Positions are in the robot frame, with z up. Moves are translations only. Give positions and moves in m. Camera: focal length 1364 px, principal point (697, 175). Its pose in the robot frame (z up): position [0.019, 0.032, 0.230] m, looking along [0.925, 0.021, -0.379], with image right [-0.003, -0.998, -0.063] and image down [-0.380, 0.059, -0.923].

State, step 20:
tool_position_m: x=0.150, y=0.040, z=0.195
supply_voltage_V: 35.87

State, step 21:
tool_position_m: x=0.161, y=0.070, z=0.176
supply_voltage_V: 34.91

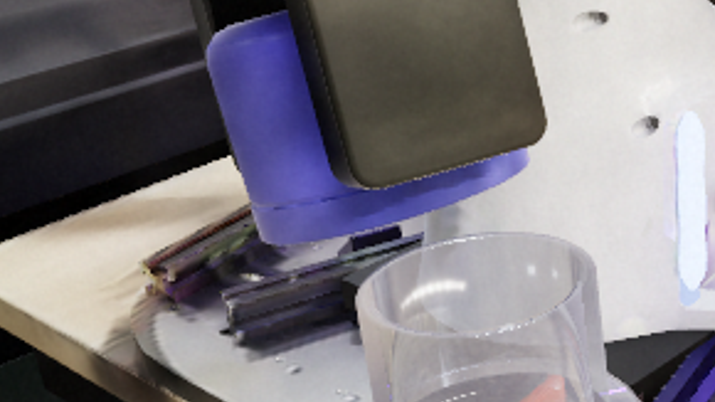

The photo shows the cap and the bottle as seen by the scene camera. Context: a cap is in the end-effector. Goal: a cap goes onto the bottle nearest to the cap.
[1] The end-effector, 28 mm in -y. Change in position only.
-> x=0.000, y=-0.028, z=0.000
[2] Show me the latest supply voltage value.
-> 34.91 V
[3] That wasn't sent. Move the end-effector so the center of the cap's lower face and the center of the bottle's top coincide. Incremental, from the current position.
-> x=-0.013, y=-0.010, z=-0.005
